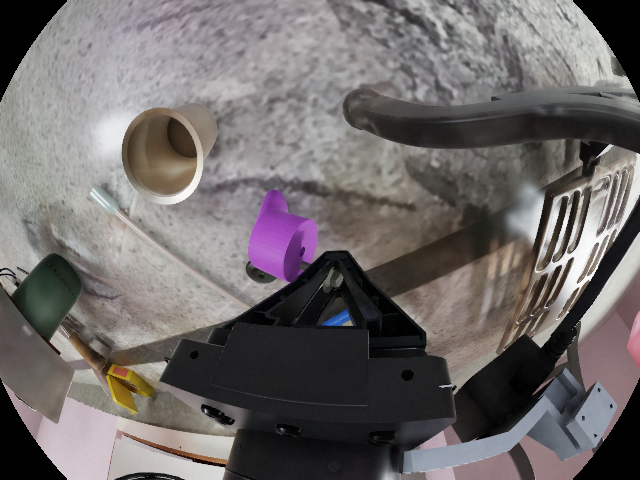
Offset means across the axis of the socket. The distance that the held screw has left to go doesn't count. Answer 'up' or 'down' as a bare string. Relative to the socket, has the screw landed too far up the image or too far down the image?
down
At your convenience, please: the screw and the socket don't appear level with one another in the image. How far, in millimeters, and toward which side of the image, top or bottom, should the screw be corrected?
Toward the top, 8 mm
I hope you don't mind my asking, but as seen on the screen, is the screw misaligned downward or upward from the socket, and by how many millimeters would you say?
Downward, 8 mm
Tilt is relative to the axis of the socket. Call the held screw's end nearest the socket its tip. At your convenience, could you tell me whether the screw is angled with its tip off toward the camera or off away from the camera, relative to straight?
Away
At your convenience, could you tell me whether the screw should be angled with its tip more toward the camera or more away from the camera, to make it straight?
Toward
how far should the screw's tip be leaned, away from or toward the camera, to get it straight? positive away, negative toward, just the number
-5.0°
